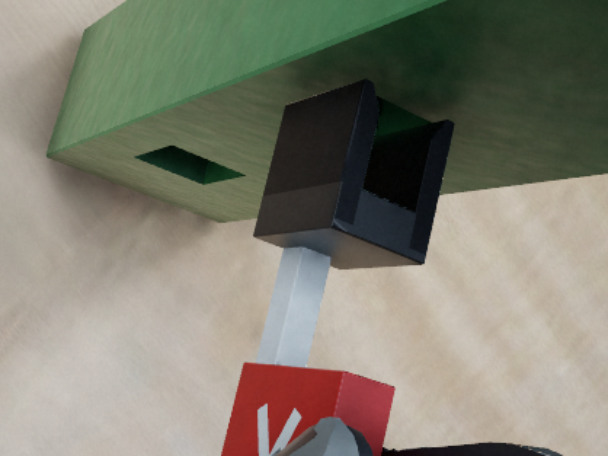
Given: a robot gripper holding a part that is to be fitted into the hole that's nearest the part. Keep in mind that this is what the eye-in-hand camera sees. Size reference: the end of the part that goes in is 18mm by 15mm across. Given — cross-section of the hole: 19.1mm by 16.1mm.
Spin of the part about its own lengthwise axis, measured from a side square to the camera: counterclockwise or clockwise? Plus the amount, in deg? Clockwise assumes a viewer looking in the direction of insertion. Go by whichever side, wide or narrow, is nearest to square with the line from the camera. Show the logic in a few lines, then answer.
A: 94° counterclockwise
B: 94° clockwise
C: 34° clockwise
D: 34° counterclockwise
Across its leading end, its midline runs from (322, 91) to (410, 133)
Square to the camera, that would run from (312, 100) to (424, 125)
So it's rolled about 34° clockwise
=> C
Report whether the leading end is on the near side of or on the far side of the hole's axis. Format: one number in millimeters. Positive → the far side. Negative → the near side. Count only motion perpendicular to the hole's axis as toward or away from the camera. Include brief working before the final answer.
Leading end at (367, 112), hole at (364, 120)
Gap along the axis ≈ 2.0 mm
Pushed straight in, it lands at (371, 98)
Its miss has a component of 23.2 px to the near side
Scale that way ≈ 2.49 px/mm
Offset = 23.2 / 2.49 = 9.3 mm
=> -9.3
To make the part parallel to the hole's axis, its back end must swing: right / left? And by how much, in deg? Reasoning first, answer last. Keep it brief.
Leading end at (367, 112)
30 mm back along its center line: (316, 333)
If it were straight, that would be at (310, 333)
The difference has a component of 6.0 px right
At about 7.93 px/mm, that's 6.0 / 7.93 = 0.8 mm
Its back end leans asin(0.8 / 30) = 2° that way, so its leading end points left
=> Left, 2°
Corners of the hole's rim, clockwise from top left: (283, 110), (358, 86), (452, 132), (370, 149)
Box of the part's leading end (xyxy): [284, 77, 456, 143]
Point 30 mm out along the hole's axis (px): (311, 325)
